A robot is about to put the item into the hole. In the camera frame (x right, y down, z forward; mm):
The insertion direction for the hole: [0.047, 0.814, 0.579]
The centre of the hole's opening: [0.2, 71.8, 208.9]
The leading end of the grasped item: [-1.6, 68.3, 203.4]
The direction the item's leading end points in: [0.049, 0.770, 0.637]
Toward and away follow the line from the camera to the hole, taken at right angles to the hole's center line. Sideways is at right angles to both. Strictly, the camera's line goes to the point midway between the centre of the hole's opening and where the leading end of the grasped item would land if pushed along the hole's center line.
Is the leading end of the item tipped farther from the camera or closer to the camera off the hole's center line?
farther
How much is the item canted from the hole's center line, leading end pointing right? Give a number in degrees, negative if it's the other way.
0.4
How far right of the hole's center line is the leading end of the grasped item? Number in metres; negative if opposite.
-0.0017
